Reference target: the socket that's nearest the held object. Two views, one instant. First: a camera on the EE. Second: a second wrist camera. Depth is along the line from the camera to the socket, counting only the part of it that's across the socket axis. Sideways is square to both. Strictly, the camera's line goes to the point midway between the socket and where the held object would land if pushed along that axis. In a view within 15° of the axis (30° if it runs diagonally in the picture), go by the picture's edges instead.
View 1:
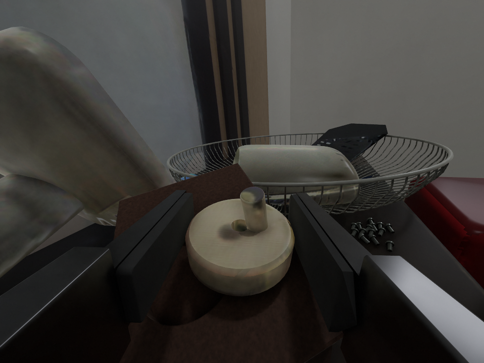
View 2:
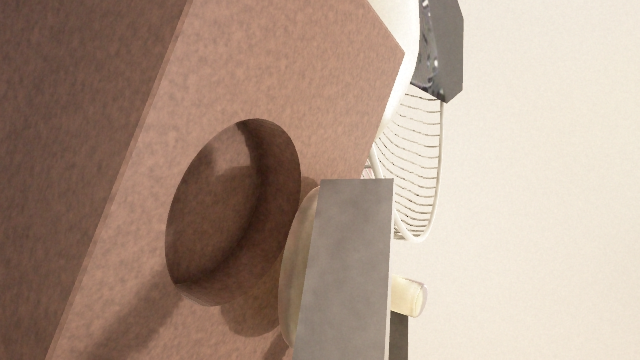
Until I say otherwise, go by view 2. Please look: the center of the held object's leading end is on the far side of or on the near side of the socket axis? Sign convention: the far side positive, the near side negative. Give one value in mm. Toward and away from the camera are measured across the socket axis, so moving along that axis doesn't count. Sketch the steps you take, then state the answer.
View 2: leading end at (310, 265), socket at (242, 214)
View 1: leading end at (239, 248), socket at (187, 265)
Let g be the gap along the axis, d the offset away from view 2's camera, and s the offset downward in view 2
s ≈ 4.9 mm
In view 2 it looks 20.1 mm out along the axis: 0.79 g + 0.61 d - 0.02 s = 20.1
In view 1 it looks 19.7 mm across the axis (right is positive): 0.92 d - 0.4 s = 19.7
Solving: g = 7.4 mm, d = 23.5 mm
Final answer: 23.5
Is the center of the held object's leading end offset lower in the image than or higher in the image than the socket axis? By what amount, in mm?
lower, 4.9 mm
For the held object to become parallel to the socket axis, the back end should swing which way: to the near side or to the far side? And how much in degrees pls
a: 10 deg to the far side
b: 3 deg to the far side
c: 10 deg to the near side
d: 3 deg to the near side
c
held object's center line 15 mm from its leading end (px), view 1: (240, 219)
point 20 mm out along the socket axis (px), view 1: (171, 240)
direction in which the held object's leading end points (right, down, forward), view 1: [-0.01, 0.89, 0.45]
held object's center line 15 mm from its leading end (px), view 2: (369, 276)
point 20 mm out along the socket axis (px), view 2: (317, 244)
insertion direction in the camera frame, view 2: [-0.82, -0.26, 0.51]
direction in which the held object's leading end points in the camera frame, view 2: [-0.94, -0.12, 0.32]
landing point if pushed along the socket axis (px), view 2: (287, 255)
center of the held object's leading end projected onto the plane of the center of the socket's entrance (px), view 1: (241, 256)
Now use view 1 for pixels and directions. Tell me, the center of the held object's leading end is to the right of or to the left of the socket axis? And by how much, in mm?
right, 22.5 mm
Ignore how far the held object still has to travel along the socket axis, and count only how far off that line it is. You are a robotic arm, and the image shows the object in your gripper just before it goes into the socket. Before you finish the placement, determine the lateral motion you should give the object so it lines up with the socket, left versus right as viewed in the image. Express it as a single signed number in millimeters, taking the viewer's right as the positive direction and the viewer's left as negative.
-22.5 mm
